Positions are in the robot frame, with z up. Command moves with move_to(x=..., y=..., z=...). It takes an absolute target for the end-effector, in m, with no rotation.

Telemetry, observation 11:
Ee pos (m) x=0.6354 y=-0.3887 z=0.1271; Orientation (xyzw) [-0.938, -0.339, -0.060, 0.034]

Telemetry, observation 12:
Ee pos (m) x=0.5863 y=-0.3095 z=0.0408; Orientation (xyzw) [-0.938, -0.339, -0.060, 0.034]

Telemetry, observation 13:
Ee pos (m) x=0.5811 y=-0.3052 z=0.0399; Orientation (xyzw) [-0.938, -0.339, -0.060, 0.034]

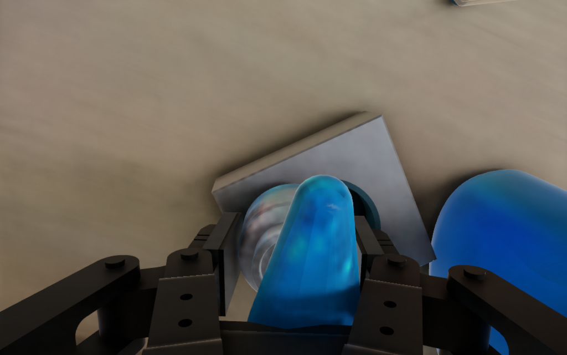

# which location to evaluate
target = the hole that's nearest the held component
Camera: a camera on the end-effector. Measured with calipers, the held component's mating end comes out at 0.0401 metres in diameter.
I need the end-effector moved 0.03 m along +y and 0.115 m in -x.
move_to(x=0.4661, y=-0.2752, z=0.0399)
